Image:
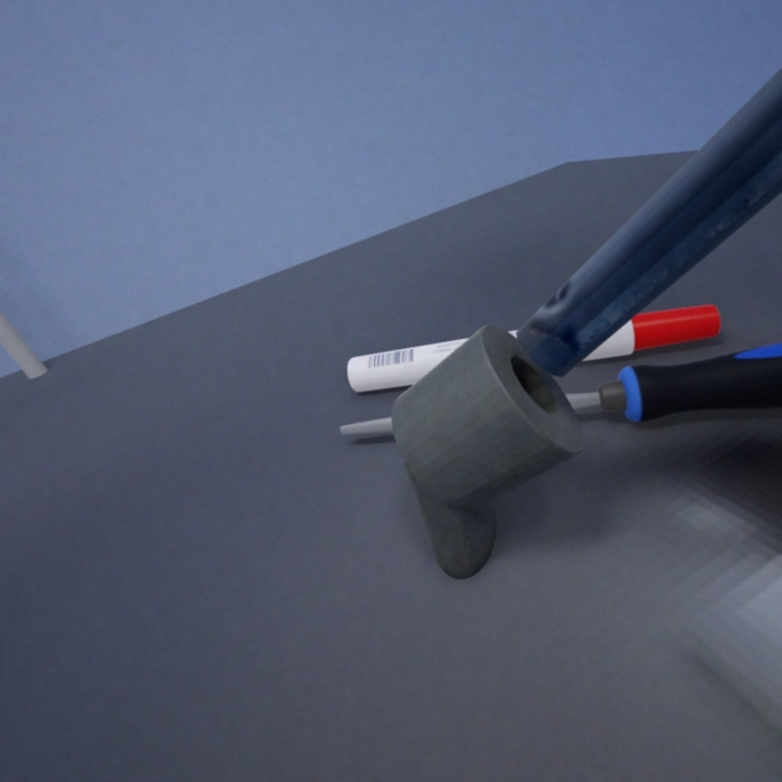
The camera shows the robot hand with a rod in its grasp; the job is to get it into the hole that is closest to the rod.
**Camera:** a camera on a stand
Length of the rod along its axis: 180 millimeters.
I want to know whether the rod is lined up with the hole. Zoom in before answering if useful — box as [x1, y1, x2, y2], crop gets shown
[290, 140, 690, 540]
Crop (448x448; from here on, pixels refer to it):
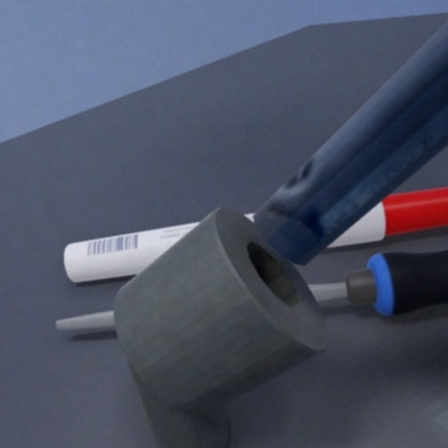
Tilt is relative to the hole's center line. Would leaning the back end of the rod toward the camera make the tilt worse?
Yes
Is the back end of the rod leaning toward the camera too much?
Yes
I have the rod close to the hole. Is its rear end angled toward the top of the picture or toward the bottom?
Top
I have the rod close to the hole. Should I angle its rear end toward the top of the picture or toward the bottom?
Bottom
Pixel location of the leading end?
[280, 238]
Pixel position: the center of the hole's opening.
[273, 274]
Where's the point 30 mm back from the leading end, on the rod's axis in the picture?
[418, 111]
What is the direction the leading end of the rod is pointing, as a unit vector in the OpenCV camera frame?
[-0.55, 0.63, 0.55]
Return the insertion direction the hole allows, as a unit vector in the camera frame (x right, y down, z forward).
[-0.65, 0.55, 0.52]
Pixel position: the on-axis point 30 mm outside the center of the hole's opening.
[423, 171]
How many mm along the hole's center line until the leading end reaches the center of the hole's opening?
5 mm
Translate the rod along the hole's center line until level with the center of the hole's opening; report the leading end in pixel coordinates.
[259, 253]
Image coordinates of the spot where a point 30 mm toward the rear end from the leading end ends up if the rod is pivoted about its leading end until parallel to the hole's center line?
[433, 127]
